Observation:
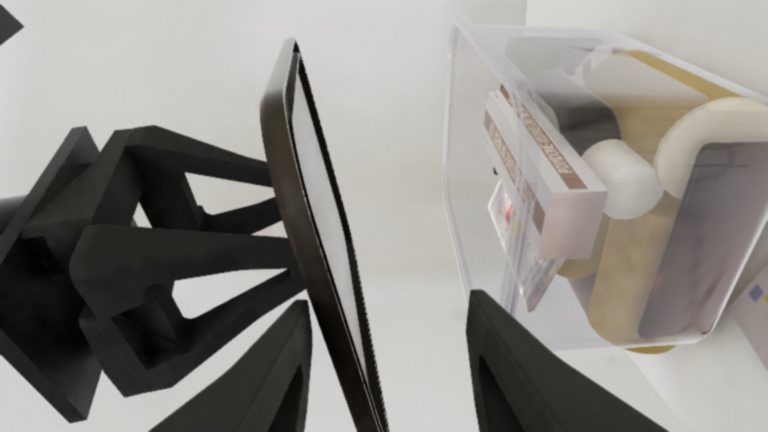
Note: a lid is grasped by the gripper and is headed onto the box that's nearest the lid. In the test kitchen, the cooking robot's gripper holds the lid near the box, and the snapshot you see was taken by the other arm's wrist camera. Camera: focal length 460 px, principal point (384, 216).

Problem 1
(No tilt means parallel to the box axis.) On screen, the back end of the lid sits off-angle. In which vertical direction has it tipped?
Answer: Down

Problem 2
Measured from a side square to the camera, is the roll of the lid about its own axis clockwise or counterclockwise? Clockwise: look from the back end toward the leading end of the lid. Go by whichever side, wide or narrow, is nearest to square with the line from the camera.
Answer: clockwise

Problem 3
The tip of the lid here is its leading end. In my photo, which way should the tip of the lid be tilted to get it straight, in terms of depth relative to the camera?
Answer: Toward the camera

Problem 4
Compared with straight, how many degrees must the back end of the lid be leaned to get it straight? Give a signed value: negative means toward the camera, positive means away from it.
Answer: +4°

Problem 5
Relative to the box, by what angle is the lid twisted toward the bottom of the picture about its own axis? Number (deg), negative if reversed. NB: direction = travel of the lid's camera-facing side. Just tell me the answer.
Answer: -5

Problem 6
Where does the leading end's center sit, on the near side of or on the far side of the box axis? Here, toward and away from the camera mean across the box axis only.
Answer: near side

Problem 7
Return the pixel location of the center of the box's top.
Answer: (464, 167)

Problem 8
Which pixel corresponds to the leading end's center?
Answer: (335, 209)

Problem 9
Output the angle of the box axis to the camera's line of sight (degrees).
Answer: 81°

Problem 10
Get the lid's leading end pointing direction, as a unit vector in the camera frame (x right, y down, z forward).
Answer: [0.97, -0.25, 0.04]

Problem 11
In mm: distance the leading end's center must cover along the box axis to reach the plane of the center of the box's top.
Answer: 62.7 mm

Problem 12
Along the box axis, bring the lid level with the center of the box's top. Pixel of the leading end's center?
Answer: (481, 206)

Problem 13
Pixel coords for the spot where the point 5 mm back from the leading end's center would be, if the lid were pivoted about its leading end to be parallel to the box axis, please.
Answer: (324, 209)
